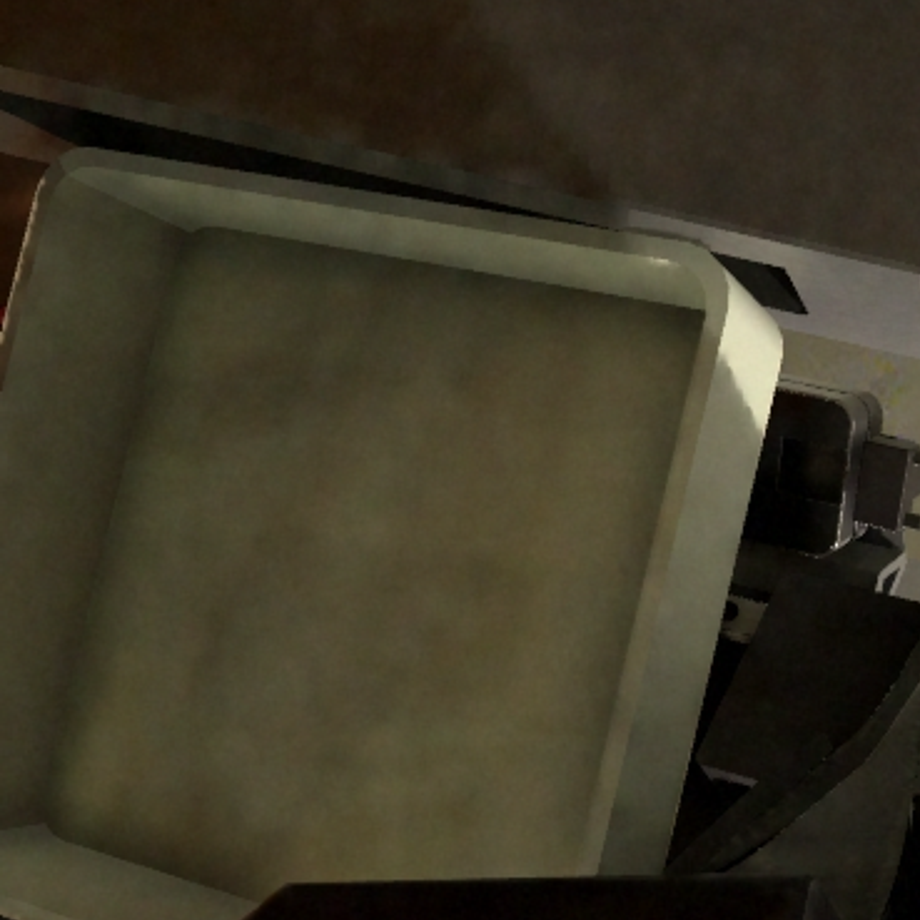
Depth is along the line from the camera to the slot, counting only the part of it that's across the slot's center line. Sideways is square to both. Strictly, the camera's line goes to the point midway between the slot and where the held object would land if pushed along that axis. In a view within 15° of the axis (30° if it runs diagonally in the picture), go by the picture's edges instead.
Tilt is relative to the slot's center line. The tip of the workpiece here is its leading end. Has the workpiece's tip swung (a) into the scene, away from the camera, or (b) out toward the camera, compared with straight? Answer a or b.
a
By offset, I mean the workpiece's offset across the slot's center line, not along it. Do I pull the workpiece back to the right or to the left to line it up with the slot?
left
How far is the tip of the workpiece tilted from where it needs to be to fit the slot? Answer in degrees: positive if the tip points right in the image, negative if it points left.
+3°
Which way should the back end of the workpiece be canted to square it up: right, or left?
It should be canted right.
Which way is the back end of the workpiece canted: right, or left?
It's canted left.
